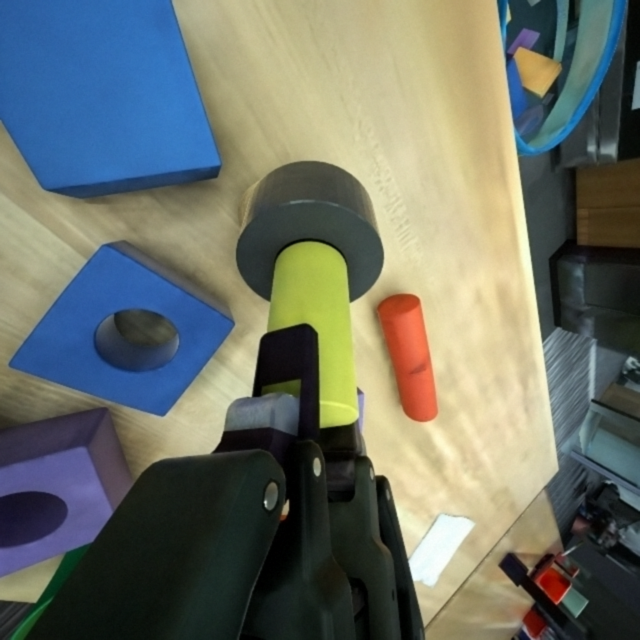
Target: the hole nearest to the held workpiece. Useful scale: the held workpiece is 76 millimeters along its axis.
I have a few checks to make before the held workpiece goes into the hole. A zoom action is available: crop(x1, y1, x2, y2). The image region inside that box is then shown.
crop(260, 220, 410, 370)
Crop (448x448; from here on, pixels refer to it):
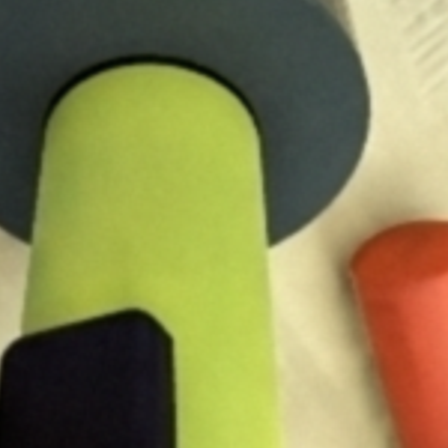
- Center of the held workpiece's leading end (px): [152, 149]
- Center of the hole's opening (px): [151, 148]
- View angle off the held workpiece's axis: 45°
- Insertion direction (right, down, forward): [-0.02, -0.82, 0.57]
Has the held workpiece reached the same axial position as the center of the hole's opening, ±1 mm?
Yes
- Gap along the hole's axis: 0.3 mm
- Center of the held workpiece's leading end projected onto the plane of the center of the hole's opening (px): [152, 148]
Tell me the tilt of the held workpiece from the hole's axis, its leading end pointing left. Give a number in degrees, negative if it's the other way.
0
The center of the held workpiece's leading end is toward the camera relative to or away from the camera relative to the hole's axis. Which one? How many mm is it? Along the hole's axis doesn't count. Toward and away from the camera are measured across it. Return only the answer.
0.0 mm
